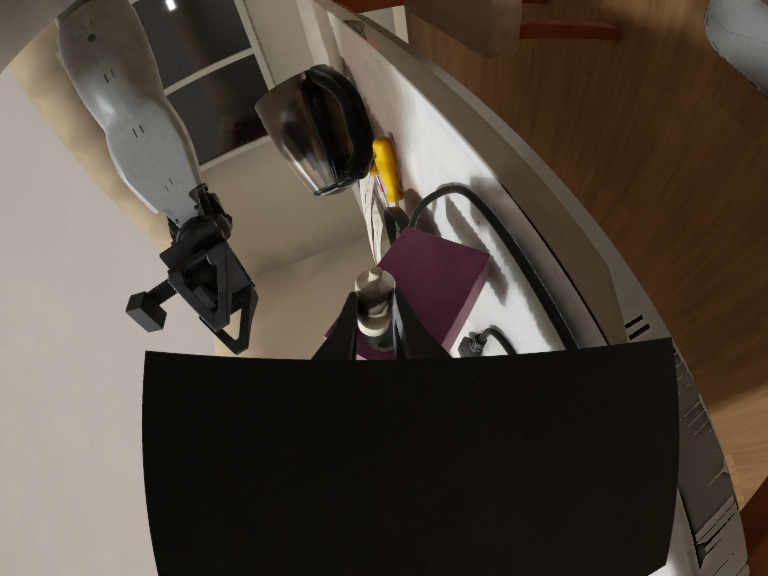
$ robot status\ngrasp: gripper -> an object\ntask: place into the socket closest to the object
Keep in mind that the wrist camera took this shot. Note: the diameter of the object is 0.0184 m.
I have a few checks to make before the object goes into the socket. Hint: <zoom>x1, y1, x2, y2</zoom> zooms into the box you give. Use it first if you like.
<zoom>300, 270, 420, 390</zoom>
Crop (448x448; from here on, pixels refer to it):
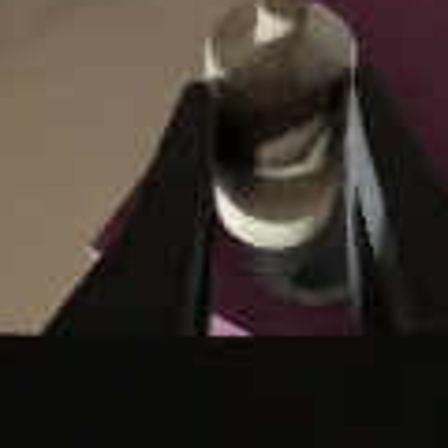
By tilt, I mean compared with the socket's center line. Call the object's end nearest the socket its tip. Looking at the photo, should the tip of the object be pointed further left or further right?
It should be pointed further right.
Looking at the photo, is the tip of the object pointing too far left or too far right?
It's pointing too far left.
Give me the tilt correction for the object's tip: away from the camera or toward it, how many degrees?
Away from the camera, 4°
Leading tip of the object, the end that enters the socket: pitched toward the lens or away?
Toward the lens
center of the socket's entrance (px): (320, 231)
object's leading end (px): (273, 206)
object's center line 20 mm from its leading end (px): (278, 110)
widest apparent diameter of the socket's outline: 131 px
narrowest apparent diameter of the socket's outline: 113 px
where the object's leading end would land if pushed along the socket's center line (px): (285, 236)
